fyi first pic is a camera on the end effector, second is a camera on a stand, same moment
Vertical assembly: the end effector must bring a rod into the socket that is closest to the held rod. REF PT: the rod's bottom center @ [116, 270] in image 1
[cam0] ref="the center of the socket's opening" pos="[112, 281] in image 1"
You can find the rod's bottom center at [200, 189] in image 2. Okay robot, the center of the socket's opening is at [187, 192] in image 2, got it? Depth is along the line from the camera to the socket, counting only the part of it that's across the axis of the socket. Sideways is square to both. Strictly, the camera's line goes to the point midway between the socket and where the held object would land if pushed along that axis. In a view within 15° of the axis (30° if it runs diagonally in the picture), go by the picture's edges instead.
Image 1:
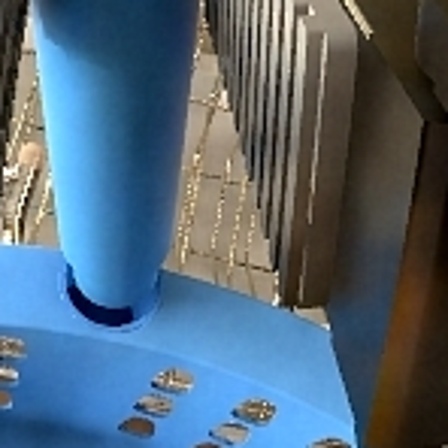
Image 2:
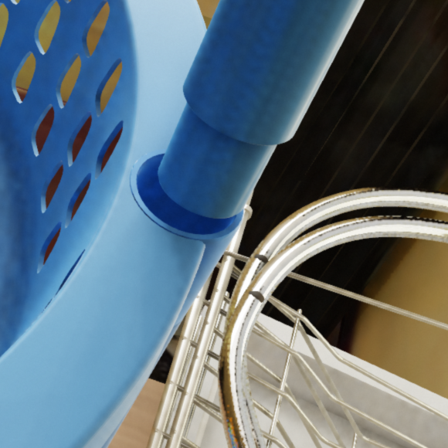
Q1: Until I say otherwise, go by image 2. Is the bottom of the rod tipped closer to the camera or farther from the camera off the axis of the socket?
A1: Closer
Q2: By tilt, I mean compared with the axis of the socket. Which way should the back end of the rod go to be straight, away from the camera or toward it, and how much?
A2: Toward the camera, 10 degrees.
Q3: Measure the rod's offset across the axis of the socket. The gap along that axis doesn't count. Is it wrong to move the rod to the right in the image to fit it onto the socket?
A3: Yes
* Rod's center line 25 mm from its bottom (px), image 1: [116, 220]
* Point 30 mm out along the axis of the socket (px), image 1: [142, 226]
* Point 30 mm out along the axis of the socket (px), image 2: [249, 74]
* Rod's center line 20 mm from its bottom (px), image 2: [242, 100]
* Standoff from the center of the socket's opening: 2 mm
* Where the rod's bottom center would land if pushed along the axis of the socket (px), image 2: [196, 196]
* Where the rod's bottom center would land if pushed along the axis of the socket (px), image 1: [114, 273]
